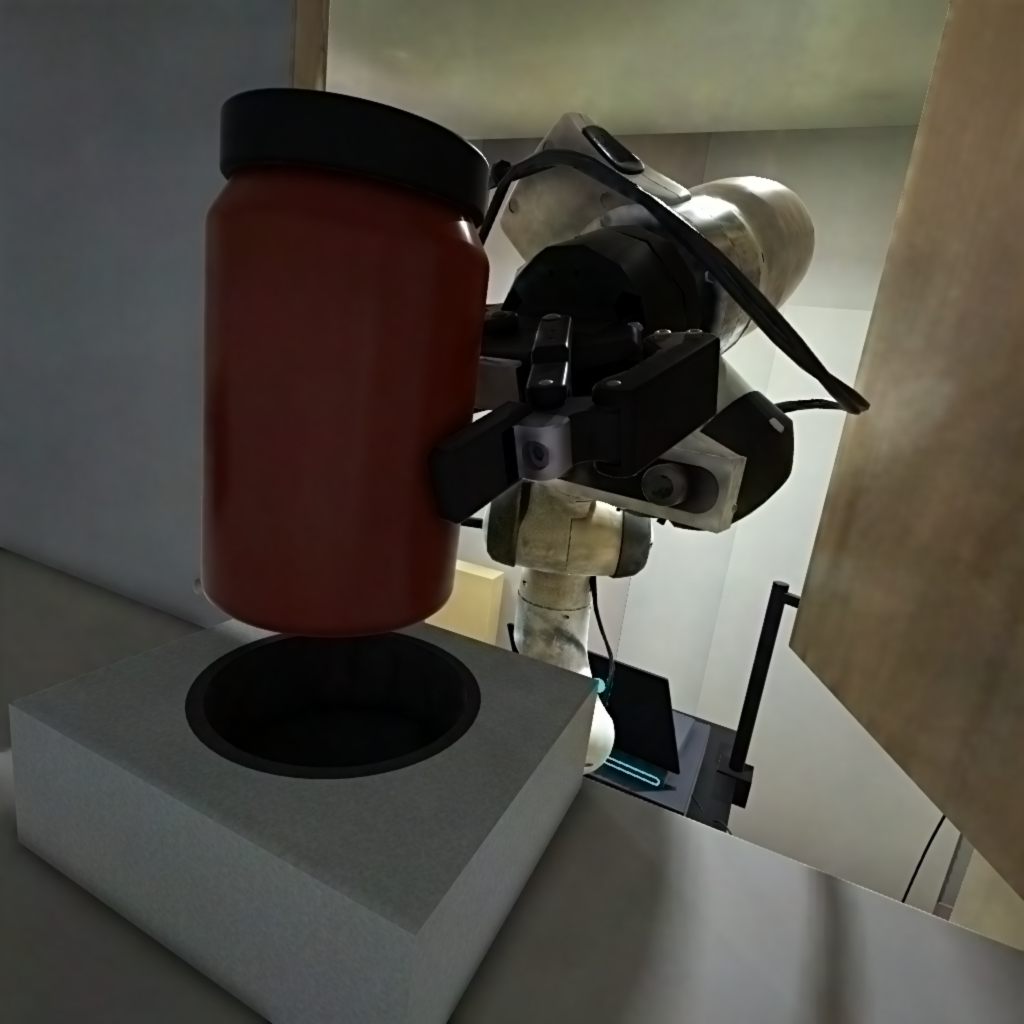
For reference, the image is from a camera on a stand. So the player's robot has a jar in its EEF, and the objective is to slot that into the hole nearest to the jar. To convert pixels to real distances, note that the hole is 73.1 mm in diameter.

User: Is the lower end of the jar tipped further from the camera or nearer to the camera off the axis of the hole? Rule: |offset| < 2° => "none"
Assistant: none

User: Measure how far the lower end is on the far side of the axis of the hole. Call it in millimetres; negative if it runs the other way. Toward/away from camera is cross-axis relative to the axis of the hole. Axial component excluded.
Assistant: 13.6

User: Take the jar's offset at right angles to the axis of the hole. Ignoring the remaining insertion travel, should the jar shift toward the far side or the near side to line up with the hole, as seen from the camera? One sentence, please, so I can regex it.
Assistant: It should shift toward the near side.

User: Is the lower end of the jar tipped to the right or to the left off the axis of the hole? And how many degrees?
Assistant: 0°
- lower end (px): [333, 589]
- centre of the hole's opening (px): [342, 686]
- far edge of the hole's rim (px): [345, 632]
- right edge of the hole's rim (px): [465, 685]
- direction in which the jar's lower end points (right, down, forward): [-0.13, 0.96, 0.23]

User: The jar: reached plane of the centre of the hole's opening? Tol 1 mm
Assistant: no
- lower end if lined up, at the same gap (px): [348, 608]
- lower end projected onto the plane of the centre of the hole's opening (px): [328, 664]
